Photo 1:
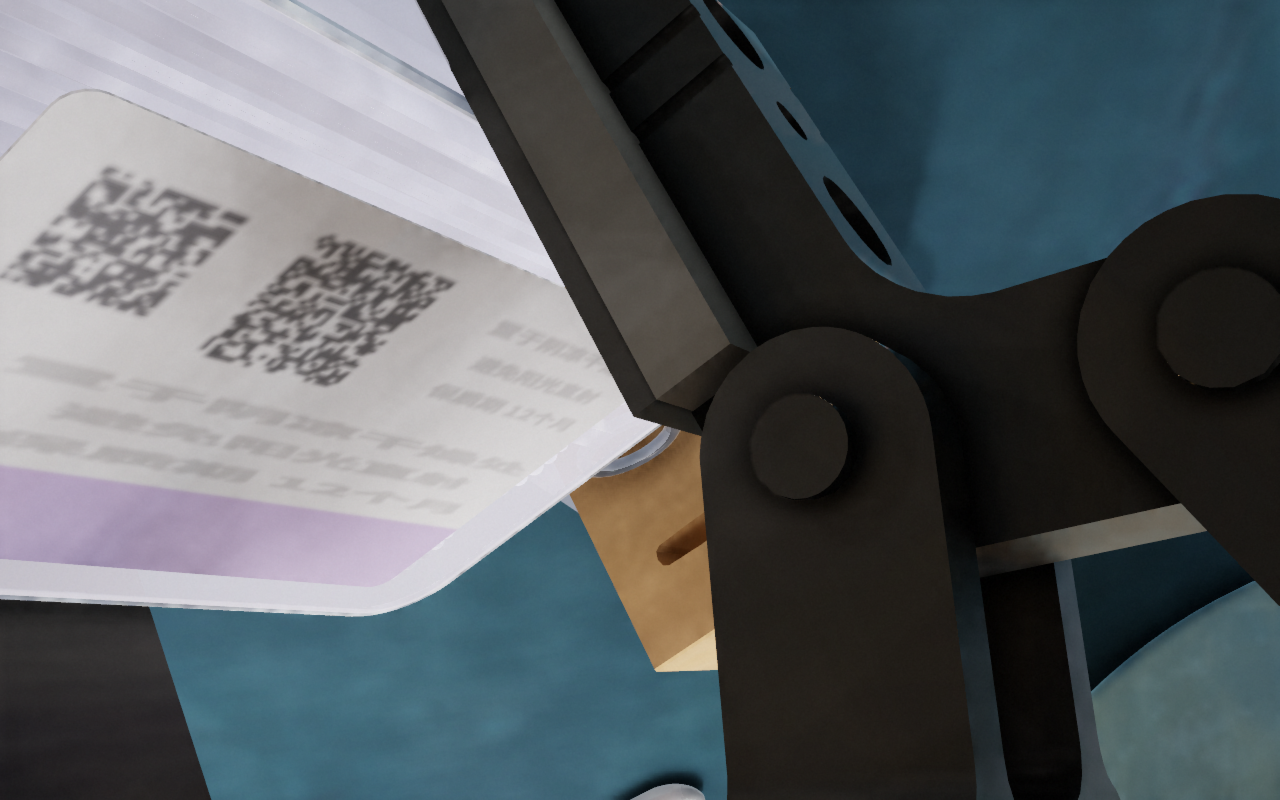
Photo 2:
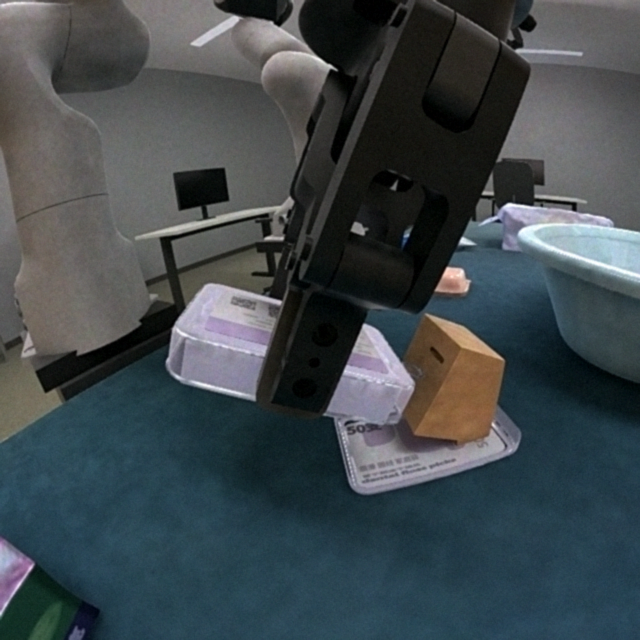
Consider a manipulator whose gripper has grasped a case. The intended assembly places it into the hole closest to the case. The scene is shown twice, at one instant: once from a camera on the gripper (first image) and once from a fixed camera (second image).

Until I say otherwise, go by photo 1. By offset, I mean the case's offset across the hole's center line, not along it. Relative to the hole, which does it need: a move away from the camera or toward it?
toward
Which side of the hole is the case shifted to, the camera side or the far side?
The far side, 7 mm.
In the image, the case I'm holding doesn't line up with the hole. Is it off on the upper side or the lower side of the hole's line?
upper
